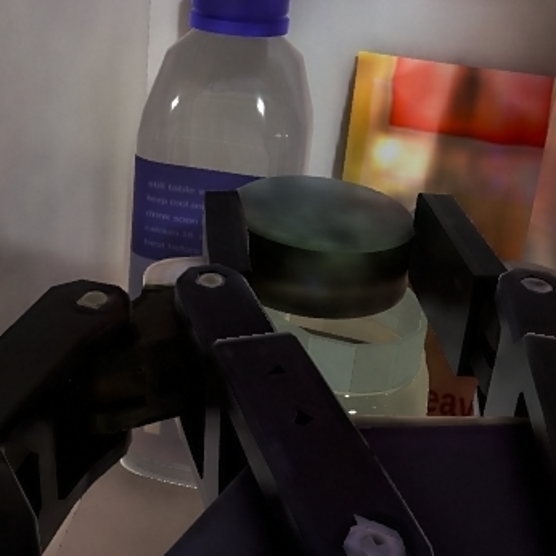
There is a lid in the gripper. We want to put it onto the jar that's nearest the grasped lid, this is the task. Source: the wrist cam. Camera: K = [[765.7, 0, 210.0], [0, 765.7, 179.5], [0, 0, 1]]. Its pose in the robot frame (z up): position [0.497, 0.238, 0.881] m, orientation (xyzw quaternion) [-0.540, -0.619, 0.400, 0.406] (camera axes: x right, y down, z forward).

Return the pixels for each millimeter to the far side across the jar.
2.0
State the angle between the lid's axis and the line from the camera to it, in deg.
64
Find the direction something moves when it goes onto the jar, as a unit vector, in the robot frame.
[0.00, 0.00, -1.00]
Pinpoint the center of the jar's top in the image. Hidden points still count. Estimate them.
(344, 301)
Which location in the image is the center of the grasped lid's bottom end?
(311, 270)
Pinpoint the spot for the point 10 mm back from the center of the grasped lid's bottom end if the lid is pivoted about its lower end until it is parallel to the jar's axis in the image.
(316, 231)
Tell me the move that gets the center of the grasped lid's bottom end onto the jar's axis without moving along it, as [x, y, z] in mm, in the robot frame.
[2.3, 8.5, 0.0]
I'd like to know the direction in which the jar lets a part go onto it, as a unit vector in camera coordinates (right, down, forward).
[-0.07, 0.93, 0.35]
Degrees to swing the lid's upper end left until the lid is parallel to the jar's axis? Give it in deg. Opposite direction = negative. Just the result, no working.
0
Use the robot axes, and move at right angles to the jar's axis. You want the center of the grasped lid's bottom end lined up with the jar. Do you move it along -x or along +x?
+x
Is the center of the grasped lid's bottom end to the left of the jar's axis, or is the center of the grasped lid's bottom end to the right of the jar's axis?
Left
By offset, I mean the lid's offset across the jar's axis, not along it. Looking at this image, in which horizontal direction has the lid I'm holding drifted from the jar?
To the left.
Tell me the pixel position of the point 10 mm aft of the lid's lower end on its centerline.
(316, 231)
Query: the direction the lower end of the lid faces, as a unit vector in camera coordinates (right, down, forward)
[-0.08, 0.94, 0.34]
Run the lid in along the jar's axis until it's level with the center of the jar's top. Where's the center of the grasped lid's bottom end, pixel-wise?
(308, 293)
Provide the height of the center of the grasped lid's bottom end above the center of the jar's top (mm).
6
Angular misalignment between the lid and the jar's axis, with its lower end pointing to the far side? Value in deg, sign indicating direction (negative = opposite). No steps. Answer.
-1
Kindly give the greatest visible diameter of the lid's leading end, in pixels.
190
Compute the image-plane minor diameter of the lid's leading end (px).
84
